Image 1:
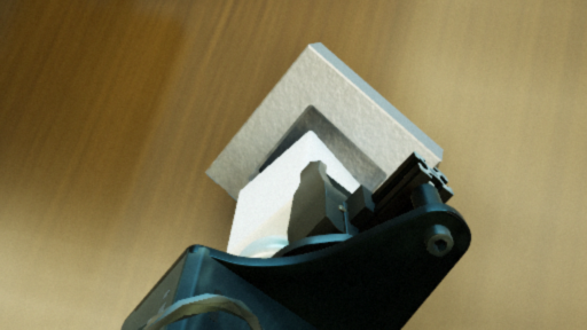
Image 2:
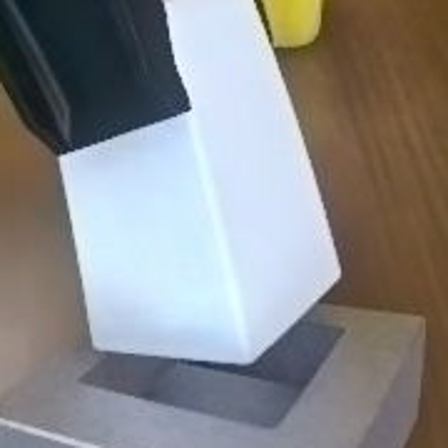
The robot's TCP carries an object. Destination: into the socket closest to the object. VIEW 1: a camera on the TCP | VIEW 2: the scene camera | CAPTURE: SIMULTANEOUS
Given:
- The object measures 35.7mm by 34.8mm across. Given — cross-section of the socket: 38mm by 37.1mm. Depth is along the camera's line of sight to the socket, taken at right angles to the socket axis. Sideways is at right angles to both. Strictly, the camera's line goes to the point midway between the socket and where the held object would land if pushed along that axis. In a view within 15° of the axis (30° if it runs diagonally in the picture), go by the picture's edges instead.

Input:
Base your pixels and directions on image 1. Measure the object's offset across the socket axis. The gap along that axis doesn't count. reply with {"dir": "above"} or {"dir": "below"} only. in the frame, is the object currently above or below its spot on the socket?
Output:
{"dir": "below"}

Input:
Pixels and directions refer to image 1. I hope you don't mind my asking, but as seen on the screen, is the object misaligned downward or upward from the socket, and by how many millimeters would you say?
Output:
Downward, 6.2 mm

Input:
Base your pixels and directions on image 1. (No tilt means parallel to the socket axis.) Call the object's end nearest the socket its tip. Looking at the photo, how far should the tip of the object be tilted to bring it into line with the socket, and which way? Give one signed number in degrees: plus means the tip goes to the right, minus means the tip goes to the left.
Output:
9°

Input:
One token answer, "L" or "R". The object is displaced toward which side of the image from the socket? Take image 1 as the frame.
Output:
L

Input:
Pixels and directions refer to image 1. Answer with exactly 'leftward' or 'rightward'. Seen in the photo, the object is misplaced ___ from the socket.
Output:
leftward

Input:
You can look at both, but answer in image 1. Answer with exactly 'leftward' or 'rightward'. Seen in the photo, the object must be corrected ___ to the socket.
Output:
rightward

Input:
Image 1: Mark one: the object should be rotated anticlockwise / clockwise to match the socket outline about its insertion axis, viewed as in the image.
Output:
anticlockwise

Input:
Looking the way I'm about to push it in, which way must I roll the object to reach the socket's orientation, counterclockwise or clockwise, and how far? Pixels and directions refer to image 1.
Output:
Counterclockwise, 8°.

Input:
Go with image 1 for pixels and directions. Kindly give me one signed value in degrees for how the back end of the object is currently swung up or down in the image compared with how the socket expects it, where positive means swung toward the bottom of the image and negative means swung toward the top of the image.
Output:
+5°

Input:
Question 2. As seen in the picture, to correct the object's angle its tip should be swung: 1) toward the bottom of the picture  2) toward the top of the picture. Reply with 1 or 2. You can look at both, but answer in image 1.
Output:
1

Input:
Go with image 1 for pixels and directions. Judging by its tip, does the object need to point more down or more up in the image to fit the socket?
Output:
down
